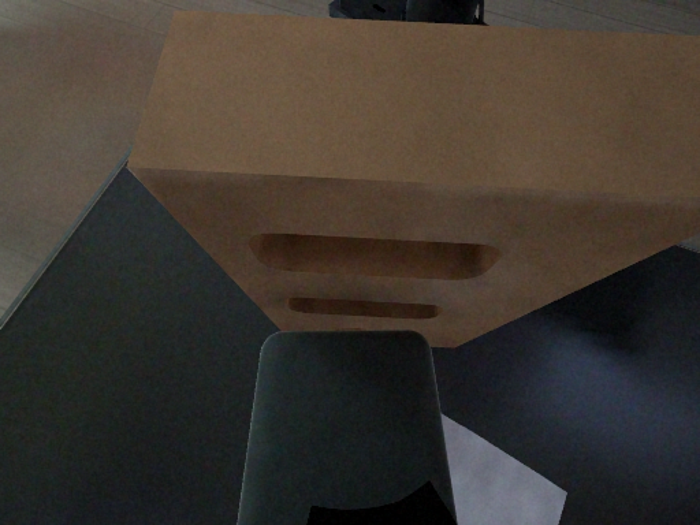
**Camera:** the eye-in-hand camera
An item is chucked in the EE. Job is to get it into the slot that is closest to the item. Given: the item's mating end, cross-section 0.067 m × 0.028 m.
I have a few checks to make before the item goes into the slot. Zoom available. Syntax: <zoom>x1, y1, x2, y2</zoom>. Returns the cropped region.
<zoom>160, 175, 510, 525</zoom>
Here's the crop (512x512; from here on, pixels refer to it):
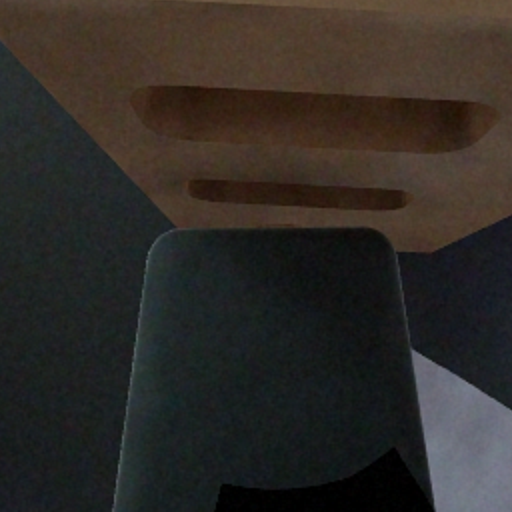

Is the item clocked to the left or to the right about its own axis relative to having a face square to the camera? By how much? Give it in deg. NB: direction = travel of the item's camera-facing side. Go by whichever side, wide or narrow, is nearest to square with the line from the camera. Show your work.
Across its leading end, its midline runs from [169, 239] to [374, 237]
Square to the camera, that would run from [169, 238] to [374, 237]
So it's rolled about 0°
Answer: 0°

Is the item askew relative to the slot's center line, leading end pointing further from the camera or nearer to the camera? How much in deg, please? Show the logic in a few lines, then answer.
If it were straight, the item would be seen about 81° from end-on
It's seen about 65° from end-on
Its back end leans 81 - 65 = 16° nearer to the camera, so its leading end points further from the camera
Answer: Further, 16°

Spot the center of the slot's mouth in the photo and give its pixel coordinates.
[296, 196]

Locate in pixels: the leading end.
[272, 238]

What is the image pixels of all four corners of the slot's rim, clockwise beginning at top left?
[176, 177], [422, 191], [399, 212], [191, 200]

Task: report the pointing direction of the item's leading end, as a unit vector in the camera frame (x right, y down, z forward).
[-0.01, -0.80, 0.59]

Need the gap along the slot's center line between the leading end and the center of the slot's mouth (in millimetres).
13.8 mm

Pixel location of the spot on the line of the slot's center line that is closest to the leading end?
[294, 242]

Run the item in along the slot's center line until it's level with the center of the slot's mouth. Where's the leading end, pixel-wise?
[275, 191]
